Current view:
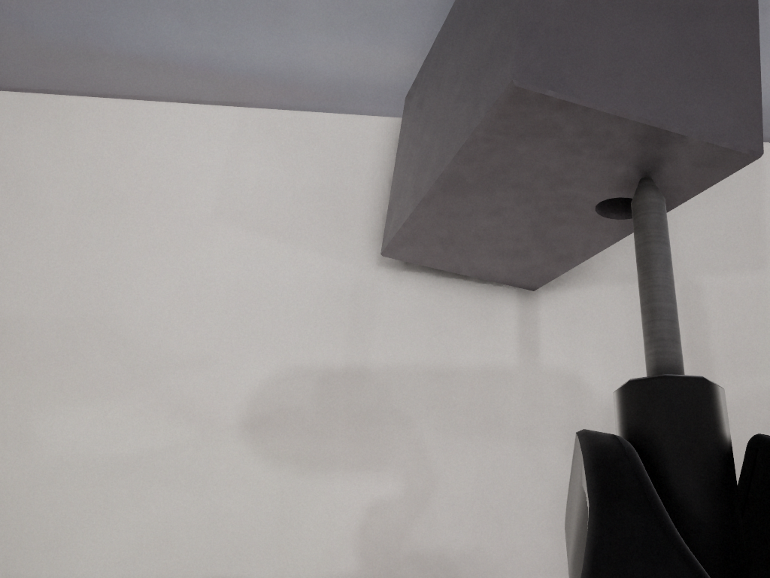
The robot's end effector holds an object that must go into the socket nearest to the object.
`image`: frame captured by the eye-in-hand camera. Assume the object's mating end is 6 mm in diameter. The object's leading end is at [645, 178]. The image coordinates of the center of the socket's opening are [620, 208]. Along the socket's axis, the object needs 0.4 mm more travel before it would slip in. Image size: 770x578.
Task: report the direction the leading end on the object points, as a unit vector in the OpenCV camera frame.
[0.05, -0.93, 0.37]
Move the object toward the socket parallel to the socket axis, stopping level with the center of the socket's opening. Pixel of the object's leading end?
[645, 176]
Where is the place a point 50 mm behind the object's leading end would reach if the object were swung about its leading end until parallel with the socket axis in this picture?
[638, 444]
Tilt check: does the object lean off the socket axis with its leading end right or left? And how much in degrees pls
left, 6 degrees
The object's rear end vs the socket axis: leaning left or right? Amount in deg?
right, 6 degrees
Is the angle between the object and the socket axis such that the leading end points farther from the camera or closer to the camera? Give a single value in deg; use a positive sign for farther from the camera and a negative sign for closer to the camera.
1
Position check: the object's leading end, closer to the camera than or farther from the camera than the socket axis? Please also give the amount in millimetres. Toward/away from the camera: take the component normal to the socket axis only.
closer, 13.6 mm
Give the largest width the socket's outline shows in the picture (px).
52 px
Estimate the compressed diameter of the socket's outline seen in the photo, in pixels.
22 px
